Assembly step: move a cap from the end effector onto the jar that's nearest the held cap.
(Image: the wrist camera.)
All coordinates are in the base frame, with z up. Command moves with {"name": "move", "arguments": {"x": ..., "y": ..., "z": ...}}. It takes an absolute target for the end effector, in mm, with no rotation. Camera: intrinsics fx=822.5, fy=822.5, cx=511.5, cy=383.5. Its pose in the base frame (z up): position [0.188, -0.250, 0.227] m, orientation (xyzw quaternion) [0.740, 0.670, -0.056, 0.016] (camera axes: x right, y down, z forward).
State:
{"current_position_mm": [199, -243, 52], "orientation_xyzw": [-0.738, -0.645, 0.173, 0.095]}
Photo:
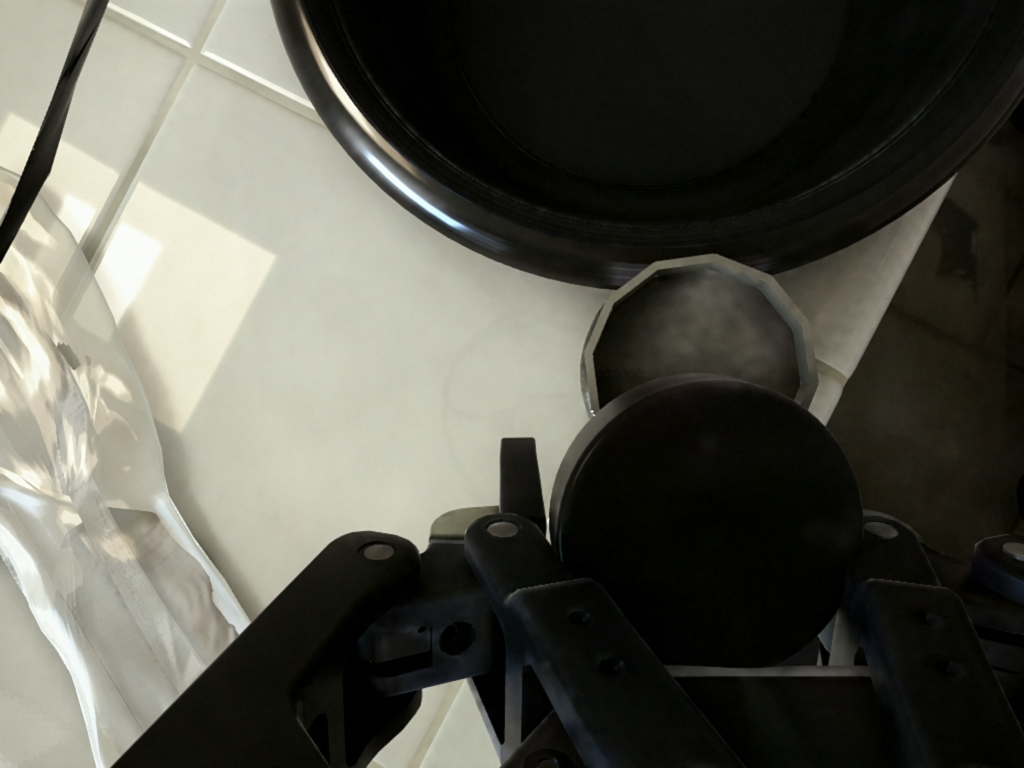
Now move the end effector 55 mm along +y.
{"name": "move", "arguments": {"x": 199, "y": -188, "z": 52}}
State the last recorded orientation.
[-0.738, -0.645, 0.173, 0.095]
